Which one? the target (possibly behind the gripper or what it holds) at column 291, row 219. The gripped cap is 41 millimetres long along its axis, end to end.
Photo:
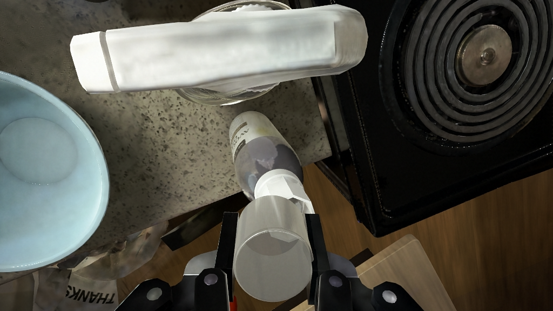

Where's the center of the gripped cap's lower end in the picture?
(271, 226)
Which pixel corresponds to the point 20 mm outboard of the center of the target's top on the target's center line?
(300, 239)
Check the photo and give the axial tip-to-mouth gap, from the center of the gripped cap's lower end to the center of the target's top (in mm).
5.4 mm
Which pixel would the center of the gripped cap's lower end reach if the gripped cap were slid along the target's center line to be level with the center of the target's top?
(269, 221)
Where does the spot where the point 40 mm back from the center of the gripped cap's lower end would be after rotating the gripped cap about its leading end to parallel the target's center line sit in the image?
(287, 276)
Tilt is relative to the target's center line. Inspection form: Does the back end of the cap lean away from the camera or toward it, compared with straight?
The back end leans 10° toward the camera.
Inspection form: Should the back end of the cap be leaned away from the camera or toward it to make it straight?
The back end should be leaned 10° away from the camera.
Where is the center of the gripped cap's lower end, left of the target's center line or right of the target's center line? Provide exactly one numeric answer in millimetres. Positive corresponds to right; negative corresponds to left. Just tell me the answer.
-11.6
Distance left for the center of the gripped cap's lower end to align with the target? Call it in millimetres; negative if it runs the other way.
-11.6
